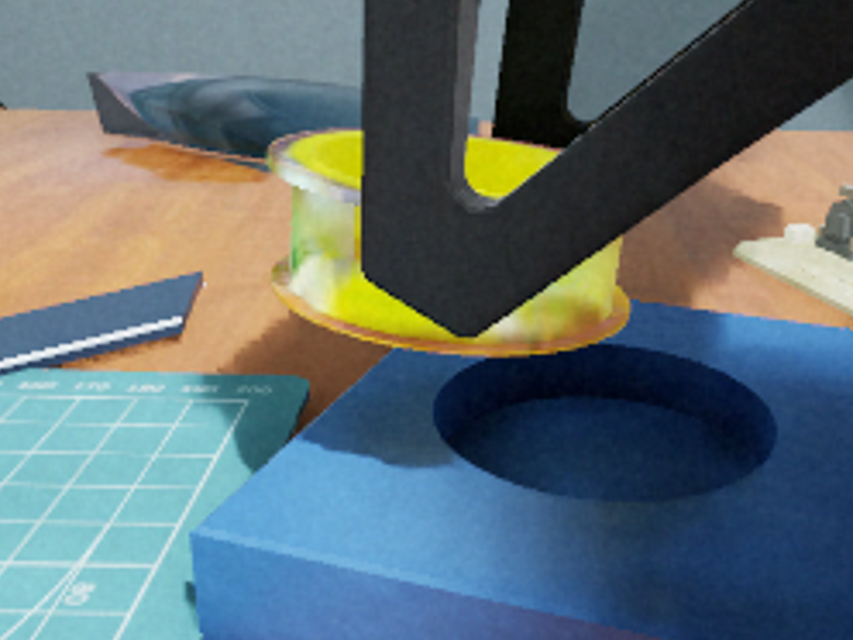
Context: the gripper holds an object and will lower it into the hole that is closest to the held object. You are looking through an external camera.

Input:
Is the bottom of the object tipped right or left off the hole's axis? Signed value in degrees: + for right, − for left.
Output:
-5
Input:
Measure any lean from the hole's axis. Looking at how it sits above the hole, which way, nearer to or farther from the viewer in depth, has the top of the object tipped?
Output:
Away from the viewer
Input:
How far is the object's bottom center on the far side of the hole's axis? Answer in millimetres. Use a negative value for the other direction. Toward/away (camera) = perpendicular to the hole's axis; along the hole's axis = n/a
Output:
-6.4
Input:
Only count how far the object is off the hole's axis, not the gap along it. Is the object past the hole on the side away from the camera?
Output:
No
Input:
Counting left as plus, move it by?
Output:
-22.0 mm
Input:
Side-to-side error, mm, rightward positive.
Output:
-22.0 mm
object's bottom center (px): [453, 286]
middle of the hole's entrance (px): [603, 410]
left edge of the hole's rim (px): [433, 403]
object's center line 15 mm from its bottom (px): [463, 178]
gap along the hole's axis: 21.1 mm
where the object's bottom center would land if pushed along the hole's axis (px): [452, 424]
